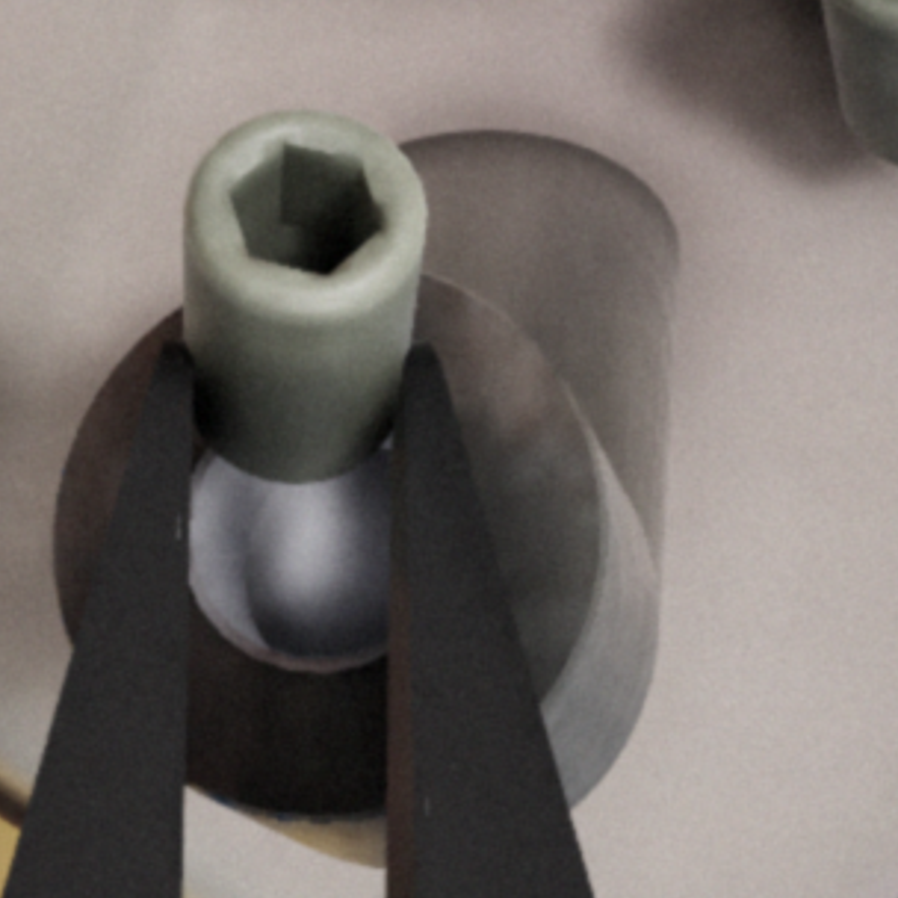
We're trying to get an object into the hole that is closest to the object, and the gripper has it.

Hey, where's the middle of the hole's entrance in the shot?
[319, 525]
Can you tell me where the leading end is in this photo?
[292, 390]
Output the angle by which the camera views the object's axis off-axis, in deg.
27°
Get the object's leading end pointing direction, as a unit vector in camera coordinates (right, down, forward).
[0.03, 0.57, 0.82]
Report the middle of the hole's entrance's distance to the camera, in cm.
12.9 cm
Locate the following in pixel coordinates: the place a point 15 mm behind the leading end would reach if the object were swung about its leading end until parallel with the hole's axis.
[207, 294]
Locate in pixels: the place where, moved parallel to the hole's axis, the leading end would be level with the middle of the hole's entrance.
[324, 427]
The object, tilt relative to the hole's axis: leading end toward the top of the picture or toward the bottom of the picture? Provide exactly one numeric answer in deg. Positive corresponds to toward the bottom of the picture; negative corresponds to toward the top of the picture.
11
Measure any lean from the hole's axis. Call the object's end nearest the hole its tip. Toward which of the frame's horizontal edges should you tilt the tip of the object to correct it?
Toward the top edge
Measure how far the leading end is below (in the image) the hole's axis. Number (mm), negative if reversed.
-4.7
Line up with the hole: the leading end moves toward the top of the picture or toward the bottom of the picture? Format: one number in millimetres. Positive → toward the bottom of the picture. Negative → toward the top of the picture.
4.7
